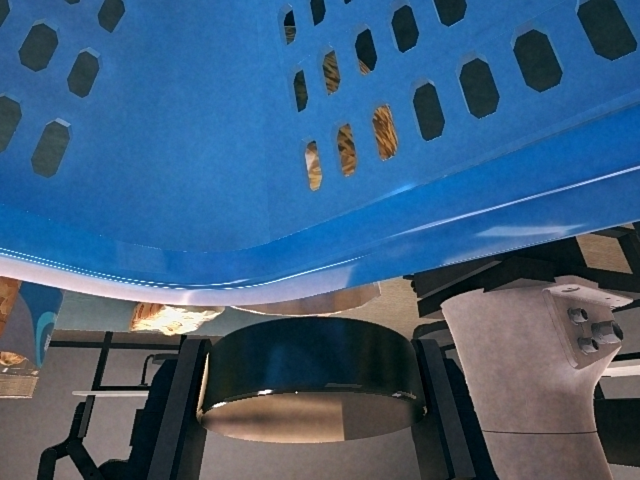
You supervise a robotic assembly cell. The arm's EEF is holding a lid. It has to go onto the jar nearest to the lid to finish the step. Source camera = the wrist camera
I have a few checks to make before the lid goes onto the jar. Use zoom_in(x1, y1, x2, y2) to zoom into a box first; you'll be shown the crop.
zoom_in(180, 170, 490, 480)
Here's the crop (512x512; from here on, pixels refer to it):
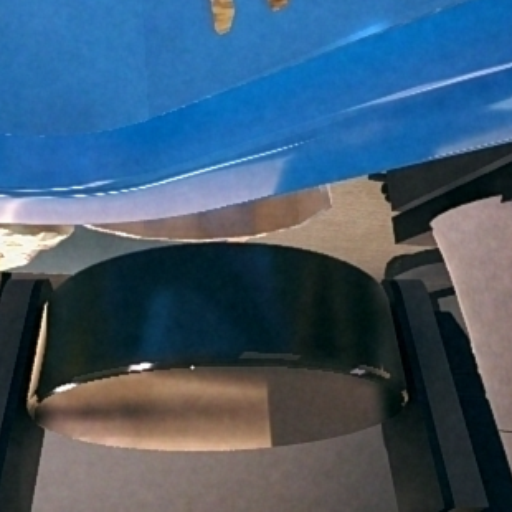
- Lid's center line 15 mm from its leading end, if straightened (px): (218, 404)
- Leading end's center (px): (218, 316)
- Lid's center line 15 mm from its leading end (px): (219, 402)
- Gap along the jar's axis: 21.6 mm
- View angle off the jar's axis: 73 degrees
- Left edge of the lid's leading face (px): (49, 319)
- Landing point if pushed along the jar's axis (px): (217, 208)

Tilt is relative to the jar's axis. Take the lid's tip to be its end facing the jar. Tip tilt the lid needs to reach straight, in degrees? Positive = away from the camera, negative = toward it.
-14°

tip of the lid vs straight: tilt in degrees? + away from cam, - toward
+14°

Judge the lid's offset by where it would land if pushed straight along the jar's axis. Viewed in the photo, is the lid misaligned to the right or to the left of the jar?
Right
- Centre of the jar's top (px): (195, 208)
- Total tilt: 14 degrees
